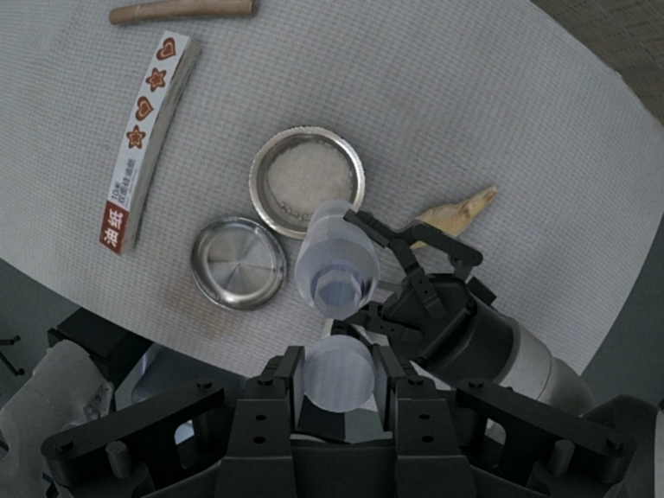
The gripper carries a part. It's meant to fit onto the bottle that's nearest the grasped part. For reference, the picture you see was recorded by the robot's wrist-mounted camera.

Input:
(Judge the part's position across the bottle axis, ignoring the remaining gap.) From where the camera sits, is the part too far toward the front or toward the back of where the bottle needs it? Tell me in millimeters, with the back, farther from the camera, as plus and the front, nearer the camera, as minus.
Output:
+15.3 mm
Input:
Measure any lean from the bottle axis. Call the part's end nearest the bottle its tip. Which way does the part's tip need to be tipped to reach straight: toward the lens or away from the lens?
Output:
Toward the lens, by 17°.
